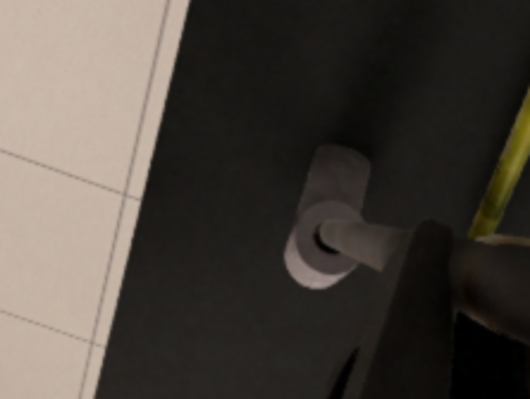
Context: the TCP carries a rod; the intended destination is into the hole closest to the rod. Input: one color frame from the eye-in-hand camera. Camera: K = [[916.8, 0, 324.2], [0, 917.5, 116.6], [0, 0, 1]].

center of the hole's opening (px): (331, 237)
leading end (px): (334, 233)
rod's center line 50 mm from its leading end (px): (368, 243)
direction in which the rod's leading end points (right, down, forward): [-0.11, 0.09, 0.99]
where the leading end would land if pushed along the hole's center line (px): (329, 239)
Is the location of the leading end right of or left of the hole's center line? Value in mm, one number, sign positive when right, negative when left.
-0.4
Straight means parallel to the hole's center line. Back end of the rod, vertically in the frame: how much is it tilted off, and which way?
10°, down
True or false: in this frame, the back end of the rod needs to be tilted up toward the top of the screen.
True
